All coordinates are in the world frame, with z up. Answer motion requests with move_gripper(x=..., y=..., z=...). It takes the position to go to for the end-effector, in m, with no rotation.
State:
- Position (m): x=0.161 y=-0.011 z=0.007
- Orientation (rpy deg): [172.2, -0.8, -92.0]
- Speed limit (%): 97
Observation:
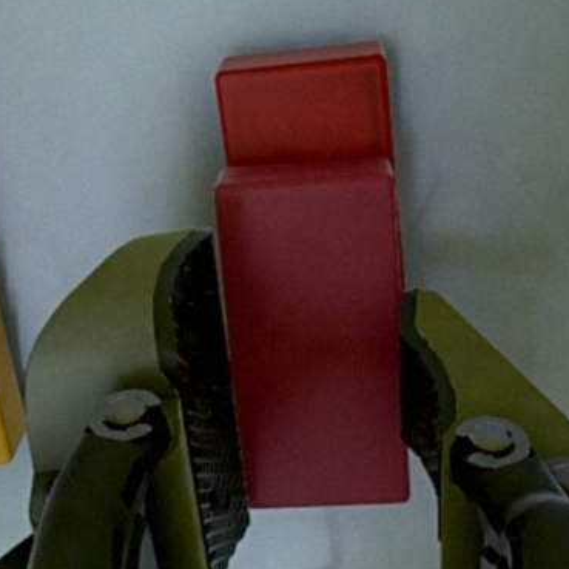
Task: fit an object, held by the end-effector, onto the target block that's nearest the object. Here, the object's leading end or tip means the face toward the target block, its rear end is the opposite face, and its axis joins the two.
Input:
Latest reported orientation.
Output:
[172.2, -0.8, -92.0]
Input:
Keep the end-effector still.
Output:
move_gripper(x=0.161, y=-0.011, z=0.007)
